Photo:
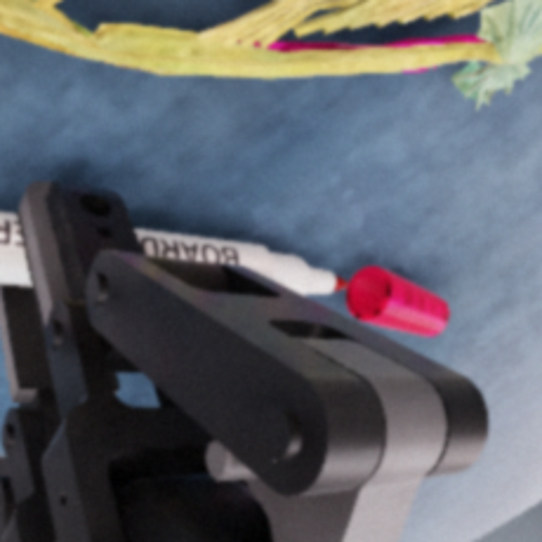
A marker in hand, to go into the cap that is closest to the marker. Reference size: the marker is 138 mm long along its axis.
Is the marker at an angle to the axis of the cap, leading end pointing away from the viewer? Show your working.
If it were straight, the marker would be seen about 39° from end-on
It's seen about 47° from end-on
Its back end leans 47 - 39 = 8° away from the viewer, so its leading end points toward the viewer
Answer: no
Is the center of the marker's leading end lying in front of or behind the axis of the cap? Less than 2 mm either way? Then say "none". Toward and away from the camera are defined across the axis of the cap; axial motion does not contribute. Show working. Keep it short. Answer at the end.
Leading end at (346,284), cap at (367,293)
Gap along the axis ≈ 11.4 mm
Pushed straight in, it lands at (369,292)
Its miss has a component of 1.4 px toward the viewer
Scale that way ≈ 2.66 px/mm
Offset = 1.4 / 2.66 = 0.5 mm
Answer: none
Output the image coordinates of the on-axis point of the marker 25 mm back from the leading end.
(277,277)
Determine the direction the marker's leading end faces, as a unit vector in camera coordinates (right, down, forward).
[0.85, 0.09, 0.51]
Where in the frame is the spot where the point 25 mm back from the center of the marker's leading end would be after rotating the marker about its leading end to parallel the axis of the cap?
(290,264)
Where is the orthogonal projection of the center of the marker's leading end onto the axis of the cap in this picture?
(345,284)
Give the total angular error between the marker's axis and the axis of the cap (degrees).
13
